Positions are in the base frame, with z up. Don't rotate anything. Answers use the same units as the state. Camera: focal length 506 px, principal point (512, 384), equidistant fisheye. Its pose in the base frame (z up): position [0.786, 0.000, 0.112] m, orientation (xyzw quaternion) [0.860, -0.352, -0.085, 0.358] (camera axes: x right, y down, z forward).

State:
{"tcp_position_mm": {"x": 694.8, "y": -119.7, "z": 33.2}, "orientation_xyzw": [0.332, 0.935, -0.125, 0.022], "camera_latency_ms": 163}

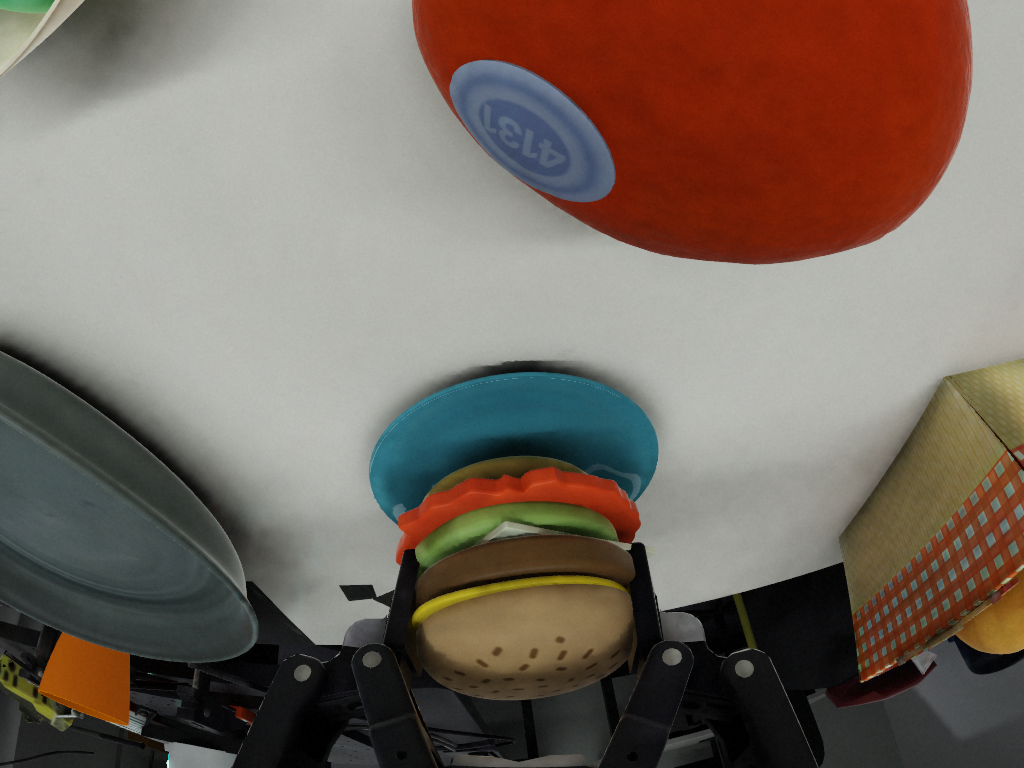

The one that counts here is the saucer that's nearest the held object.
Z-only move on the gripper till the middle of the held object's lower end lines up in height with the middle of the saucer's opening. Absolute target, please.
{"x": 694.8, "y": -119.7, "z": 30.0}

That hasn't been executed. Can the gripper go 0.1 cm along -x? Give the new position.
{"x": 693.8, "y": -119.7, "z": 33.2}
